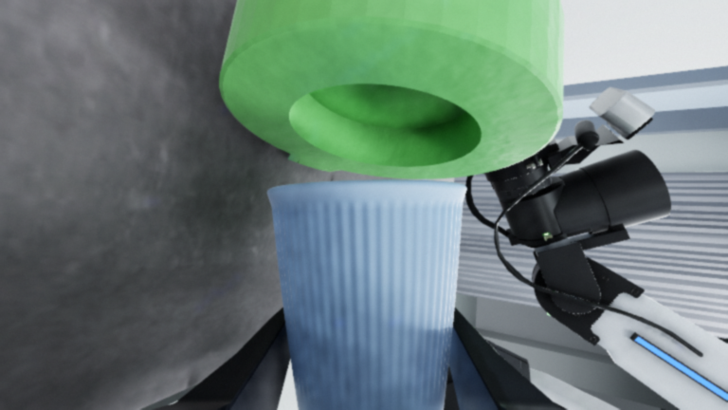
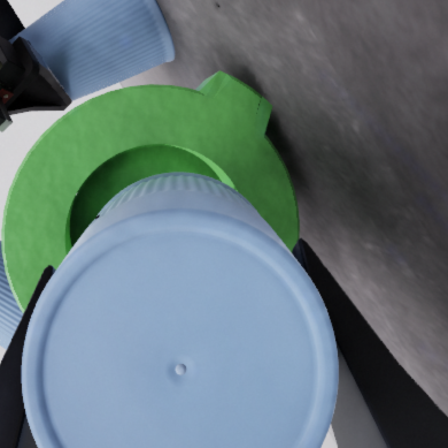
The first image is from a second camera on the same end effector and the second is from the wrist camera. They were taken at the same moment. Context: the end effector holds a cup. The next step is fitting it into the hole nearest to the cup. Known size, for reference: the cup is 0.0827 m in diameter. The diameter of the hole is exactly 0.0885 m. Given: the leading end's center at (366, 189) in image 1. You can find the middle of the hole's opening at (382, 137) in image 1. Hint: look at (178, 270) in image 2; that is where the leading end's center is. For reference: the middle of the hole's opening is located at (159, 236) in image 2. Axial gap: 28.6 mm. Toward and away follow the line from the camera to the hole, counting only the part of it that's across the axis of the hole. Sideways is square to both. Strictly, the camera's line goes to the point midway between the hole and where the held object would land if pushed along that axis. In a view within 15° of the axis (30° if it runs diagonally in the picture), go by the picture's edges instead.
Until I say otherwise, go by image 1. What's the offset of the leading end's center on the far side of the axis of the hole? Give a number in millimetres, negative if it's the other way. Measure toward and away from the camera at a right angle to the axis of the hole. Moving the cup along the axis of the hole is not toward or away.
-8.8
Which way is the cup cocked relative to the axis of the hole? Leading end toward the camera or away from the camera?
toward
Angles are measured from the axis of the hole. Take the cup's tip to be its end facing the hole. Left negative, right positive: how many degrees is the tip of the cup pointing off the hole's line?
-8°
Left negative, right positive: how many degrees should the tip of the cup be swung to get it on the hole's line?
8°
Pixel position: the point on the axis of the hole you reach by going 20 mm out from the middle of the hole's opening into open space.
(377, 177)
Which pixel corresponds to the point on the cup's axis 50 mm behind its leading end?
(368, 305)
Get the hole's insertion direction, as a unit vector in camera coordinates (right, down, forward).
[0.13, -0.98, 0.17]
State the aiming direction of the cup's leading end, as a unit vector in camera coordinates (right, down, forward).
[-0.02, -1.00, 0.03]
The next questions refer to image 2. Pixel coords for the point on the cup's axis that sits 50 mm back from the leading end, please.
(179, 297)
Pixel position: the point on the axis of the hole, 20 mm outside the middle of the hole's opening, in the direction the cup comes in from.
(164, 246)
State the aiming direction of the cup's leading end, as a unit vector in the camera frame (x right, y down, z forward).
[-0.02, 0.07, 1.00]
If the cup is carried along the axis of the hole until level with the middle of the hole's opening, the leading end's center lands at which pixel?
(169, 253)
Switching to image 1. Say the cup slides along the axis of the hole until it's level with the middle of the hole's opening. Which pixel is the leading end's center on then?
(374, 128)
